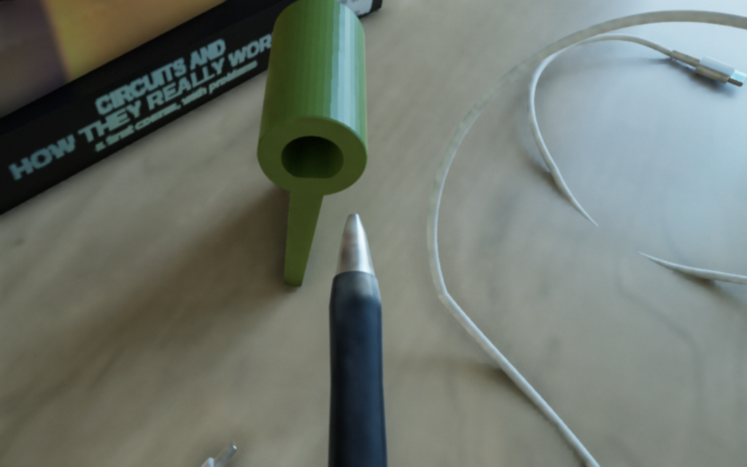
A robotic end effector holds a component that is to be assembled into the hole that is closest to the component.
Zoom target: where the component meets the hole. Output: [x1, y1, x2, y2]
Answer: [180, 0, 580, 400]
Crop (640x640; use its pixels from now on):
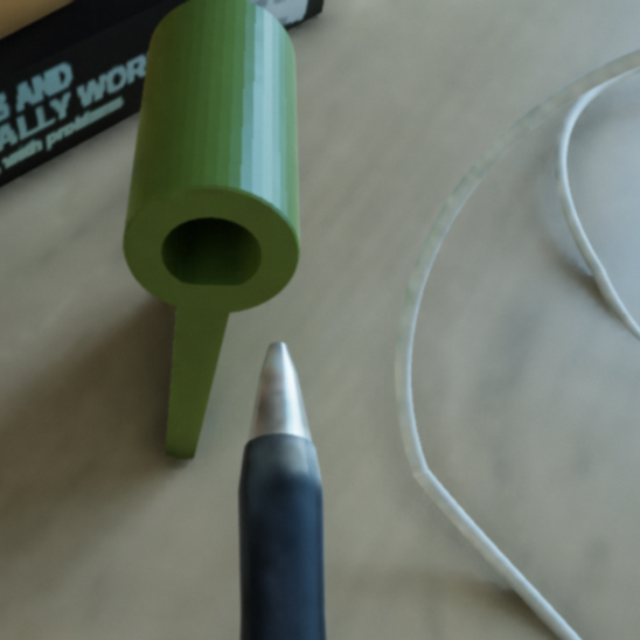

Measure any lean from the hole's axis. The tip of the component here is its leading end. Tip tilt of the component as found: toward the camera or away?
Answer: As found, the tip is tilted 7° toward the camera.

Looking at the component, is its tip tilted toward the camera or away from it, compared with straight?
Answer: toward

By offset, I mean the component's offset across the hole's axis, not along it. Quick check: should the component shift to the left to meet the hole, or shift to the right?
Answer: It should shift to the left.

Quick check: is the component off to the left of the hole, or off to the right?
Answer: It's off to the right.

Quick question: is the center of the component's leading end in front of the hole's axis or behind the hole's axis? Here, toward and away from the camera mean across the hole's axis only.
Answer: In front

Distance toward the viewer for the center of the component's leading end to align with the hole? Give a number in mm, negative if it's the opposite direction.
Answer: -6.1
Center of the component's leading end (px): (278, 347)
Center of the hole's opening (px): (211, 255)
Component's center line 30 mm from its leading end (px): (277, 552)
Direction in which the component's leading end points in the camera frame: [-0.01, -0.85, 0.53]
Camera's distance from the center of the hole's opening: 15.9 cm
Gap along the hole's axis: 23.7 mm
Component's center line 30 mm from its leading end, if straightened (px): (278, 539)
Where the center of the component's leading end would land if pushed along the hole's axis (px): (277, 228)
